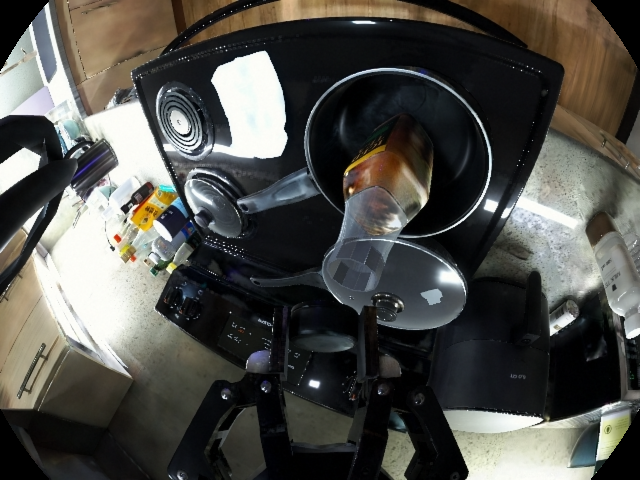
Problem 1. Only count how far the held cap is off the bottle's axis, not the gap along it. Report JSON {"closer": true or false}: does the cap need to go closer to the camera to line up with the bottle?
{"closer": true}
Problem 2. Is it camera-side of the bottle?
No.
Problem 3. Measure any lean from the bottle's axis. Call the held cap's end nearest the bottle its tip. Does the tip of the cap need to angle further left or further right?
Further right
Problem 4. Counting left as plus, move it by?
-6 mm
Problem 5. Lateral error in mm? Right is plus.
-6 mm
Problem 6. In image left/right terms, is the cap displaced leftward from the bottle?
Yes
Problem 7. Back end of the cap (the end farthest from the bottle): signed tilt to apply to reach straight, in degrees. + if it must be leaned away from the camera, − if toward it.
4°
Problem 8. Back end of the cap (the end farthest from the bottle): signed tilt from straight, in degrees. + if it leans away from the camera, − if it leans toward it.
-4°
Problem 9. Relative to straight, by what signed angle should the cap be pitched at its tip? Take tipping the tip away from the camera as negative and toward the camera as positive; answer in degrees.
+4°
